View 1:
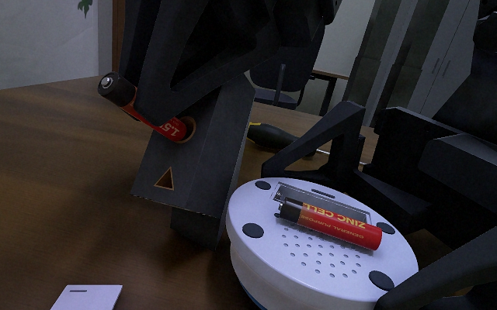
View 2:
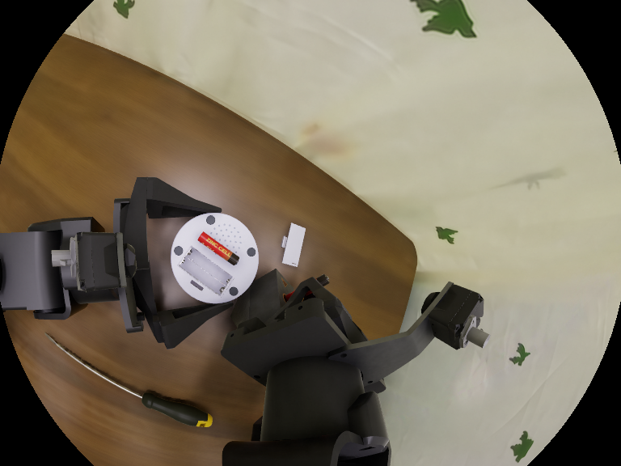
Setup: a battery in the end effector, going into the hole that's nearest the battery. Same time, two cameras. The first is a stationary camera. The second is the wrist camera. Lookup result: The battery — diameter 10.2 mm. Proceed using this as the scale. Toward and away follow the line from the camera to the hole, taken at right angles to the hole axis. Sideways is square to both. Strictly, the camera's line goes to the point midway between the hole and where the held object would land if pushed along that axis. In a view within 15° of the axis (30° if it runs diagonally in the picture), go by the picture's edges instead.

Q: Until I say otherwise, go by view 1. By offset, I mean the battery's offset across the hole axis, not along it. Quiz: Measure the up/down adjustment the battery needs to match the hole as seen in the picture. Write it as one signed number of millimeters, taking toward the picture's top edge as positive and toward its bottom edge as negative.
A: +3 mm
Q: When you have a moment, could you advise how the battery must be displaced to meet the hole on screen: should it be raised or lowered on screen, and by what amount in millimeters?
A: Raised, 3 mm
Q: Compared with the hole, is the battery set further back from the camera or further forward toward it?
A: Further back
